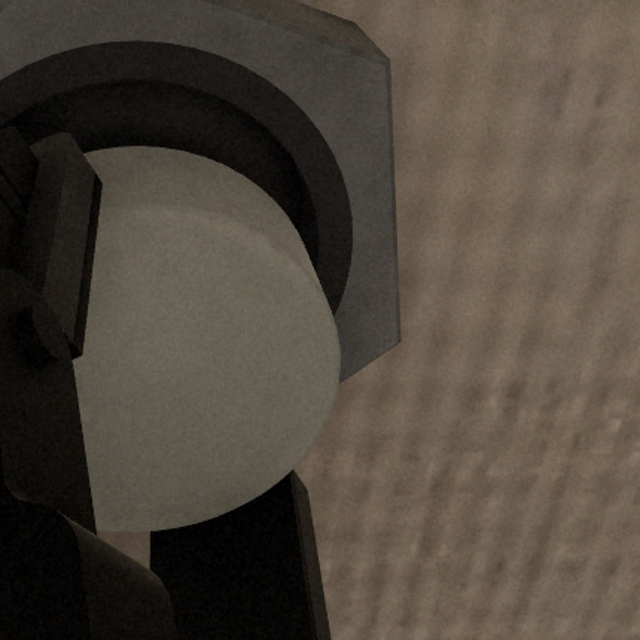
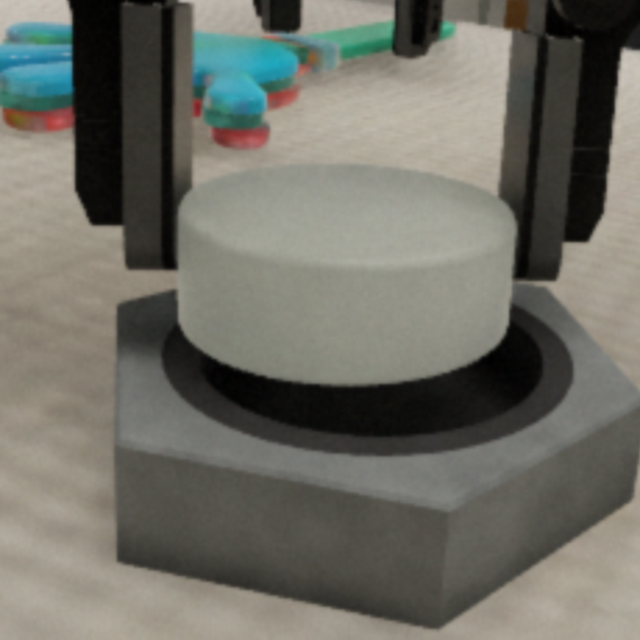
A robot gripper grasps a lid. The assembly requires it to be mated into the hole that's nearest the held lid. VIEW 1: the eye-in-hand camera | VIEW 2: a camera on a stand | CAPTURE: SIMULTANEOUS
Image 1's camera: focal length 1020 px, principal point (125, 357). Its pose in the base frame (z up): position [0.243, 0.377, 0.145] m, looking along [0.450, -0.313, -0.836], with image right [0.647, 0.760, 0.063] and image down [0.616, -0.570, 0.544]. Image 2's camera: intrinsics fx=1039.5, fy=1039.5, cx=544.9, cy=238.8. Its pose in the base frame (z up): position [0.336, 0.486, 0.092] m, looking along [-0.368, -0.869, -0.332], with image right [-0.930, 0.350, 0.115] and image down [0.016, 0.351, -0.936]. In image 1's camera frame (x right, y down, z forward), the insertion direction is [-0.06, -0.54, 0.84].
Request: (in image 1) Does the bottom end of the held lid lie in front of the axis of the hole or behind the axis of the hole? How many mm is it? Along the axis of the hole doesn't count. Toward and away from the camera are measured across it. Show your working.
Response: Image 1: leading end at (133, 313), hole at (130, 266)
Image 2: leading end at (348, 314), hole at (375, 348)
Let g be the gap along the axis, d the offset away from image 1's camera, and s the offset to the right in image 1
s ≈ -0.5 mm
In image 1 it looks 6.5 mm out along the axis: 0.47 g + 0.88 d = 6.5
In image 2 it looks 5.0 mm out along the axis: 0.9 g + 0.15 d - 0.42 s = 5.0
Solving: g = 4.5 mm, d = 5.0 mm
So: 5.0 mm behind

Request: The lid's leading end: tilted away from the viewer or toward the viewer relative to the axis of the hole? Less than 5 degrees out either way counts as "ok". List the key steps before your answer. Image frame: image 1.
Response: If it were straight, the lid would be seen about 31° from end-on
It's seen about 32° from end-on
Its back end leans 32 - 31 = 1° away from the viewer, so its leading end points toward the viewer
So: ok
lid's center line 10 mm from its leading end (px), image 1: (138, 353)
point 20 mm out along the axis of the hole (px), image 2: (383, 228)
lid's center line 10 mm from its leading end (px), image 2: (350, 255)
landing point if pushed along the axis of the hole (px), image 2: (346, 340)
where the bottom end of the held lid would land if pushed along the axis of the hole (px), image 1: (131, 297)
